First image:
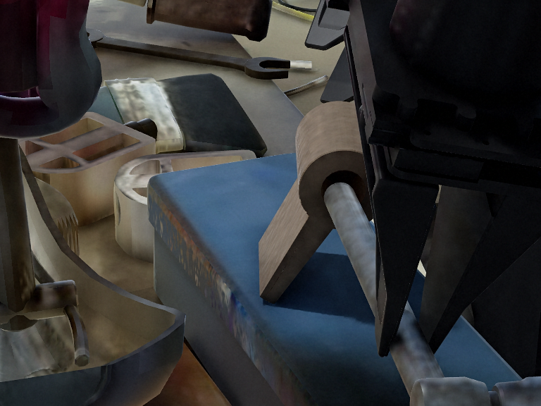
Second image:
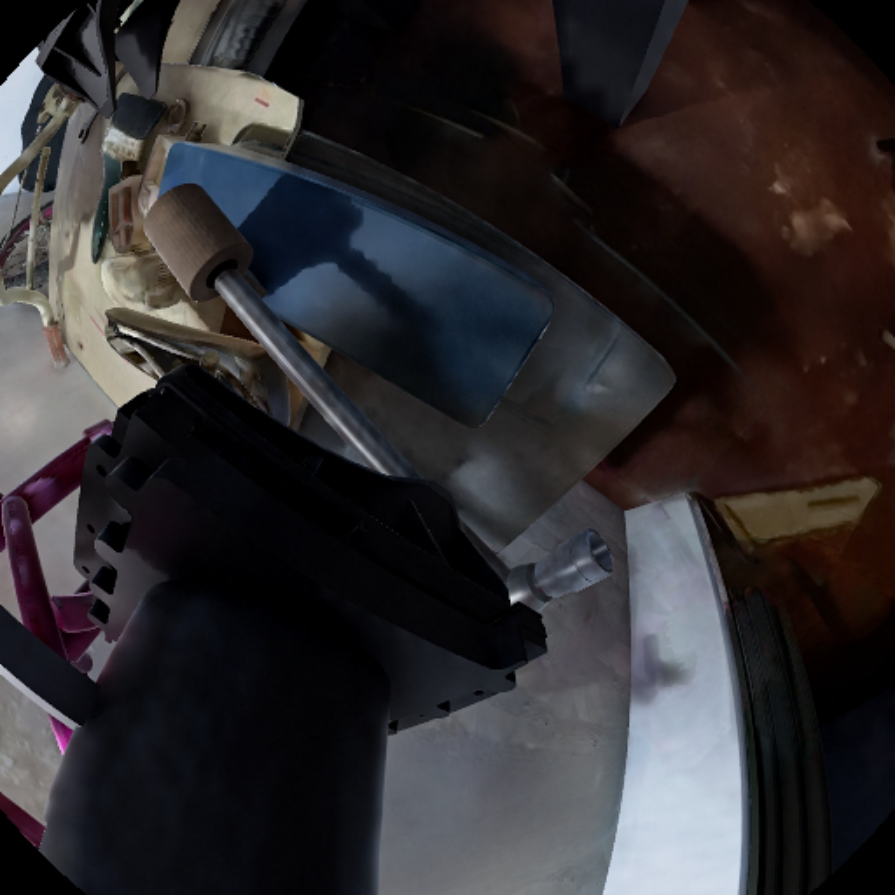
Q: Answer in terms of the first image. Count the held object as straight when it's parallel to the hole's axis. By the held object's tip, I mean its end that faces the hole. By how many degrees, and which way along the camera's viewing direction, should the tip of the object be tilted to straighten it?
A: 5° toward the camera
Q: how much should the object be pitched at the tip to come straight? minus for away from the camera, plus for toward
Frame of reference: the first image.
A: +5°
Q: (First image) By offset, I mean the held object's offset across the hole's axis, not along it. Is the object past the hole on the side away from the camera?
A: Yes
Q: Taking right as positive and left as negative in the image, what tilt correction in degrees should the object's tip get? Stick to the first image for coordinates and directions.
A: 7°
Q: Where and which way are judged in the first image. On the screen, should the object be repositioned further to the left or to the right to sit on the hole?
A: It should be repositioned further to the right.
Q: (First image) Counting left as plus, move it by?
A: -2.1 mm
